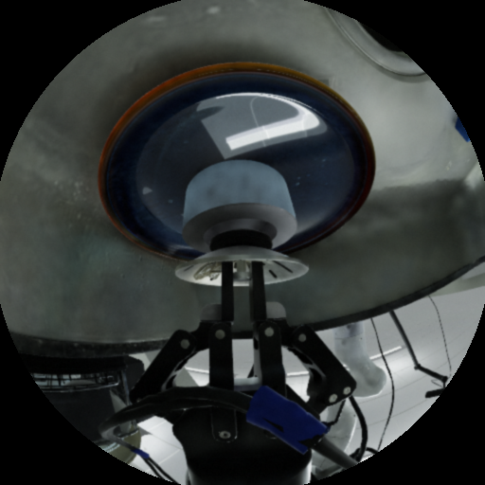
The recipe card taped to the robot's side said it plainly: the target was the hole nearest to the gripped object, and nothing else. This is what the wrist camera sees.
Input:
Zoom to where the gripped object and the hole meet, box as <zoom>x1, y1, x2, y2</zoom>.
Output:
<zoom>170, 190, 330, 350</zoom>
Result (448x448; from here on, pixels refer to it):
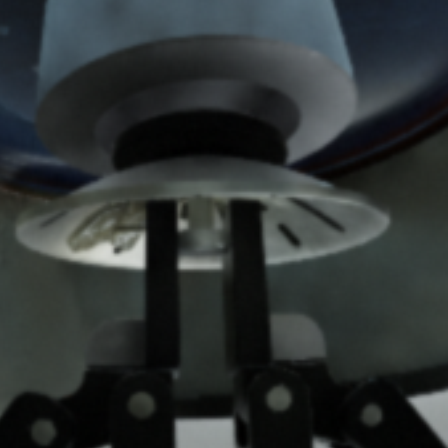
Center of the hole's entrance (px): x=198, y=133
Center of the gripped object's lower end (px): x=199, y=137
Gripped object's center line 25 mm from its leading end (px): x=202, y=240
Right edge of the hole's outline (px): x=300, y=124
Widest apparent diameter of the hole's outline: 207 px
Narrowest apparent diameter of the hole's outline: 89 px
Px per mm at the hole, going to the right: 4.0
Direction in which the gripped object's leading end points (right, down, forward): [-0.03, -0.93, 0.37]
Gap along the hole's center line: 2 mm
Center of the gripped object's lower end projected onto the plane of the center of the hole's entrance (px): x=198, y=128
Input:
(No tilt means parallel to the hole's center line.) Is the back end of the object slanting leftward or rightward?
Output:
It slants leftward.
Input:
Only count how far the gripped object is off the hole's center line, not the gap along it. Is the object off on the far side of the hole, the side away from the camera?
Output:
No
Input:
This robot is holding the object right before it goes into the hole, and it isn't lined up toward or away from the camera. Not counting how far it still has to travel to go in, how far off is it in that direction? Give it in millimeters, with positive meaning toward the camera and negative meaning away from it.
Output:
+3 mm
